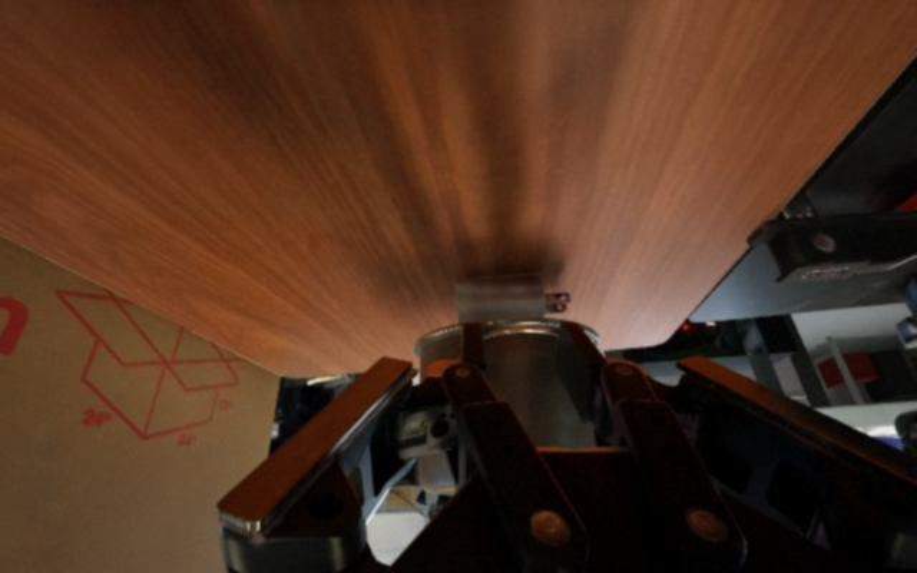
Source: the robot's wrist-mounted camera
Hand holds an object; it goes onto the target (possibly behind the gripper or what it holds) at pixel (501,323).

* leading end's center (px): [504, 345]
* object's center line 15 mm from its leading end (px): [506, 373]
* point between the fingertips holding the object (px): [518, 343]
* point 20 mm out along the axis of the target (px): [504, 357]
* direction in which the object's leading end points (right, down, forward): [-0.03, -0.92, 0.39]
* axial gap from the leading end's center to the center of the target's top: 15.3 mm
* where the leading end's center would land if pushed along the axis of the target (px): [501, 319]
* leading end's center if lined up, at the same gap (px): [503, 349]
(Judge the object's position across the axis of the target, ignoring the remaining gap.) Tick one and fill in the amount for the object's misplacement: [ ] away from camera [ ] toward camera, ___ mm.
Toward camera, 6.1 mm
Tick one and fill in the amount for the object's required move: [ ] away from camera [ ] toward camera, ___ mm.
Away from camera, 6.1 mm
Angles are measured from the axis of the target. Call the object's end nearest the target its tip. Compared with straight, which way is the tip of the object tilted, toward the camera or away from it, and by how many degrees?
Toward the camera, 4°
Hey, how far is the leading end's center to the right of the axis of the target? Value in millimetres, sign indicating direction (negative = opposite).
+0.6
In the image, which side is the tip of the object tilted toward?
Right
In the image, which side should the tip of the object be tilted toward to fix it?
Left
